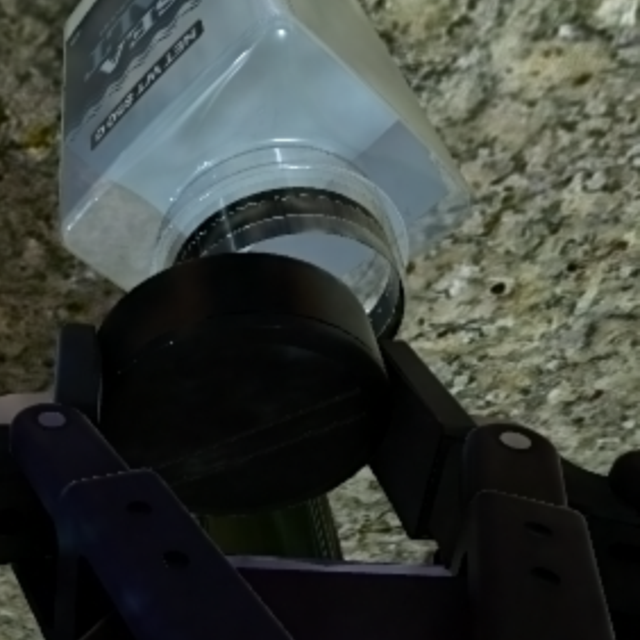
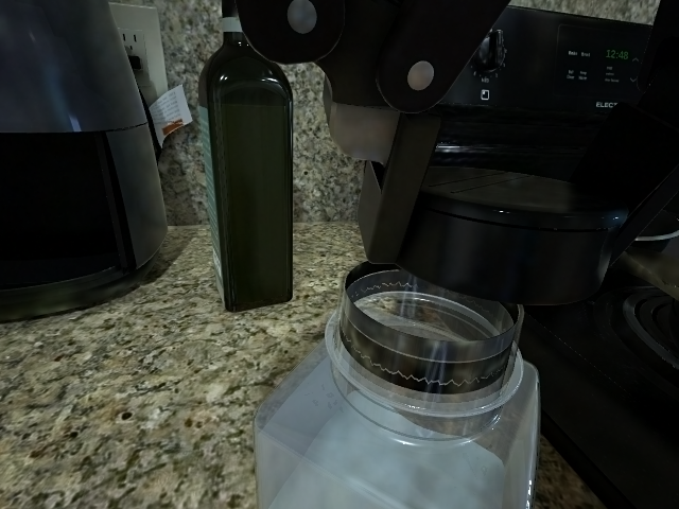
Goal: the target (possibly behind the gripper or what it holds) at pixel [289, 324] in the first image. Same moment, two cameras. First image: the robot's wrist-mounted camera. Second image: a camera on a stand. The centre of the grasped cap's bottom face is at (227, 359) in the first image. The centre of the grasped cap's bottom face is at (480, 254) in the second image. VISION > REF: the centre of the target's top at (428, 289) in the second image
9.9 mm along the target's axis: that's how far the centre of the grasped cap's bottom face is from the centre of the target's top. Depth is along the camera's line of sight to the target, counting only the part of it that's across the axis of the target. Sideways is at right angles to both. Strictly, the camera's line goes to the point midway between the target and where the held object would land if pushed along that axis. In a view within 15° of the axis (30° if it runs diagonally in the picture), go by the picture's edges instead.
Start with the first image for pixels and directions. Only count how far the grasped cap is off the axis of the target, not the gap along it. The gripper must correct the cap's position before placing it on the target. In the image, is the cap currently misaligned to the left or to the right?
To the left
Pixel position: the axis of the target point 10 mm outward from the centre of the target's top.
(298, 358)
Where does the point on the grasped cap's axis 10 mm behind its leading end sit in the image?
(233, 396)
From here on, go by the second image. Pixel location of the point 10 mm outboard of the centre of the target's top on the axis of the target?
(434, 256)
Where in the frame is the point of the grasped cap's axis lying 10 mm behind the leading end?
(488, 219)
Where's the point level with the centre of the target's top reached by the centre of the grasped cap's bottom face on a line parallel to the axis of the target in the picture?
(473, 286)
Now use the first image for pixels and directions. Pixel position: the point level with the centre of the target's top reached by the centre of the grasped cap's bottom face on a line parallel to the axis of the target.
(221, 326)
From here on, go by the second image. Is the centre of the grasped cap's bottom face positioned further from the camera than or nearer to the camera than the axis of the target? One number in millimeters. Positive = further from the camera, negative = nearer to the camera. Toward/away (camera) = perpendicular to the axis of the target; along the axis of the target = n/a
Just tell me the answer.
7.6
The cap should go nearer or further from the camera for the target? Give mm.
Nearer, 7.6 mm.
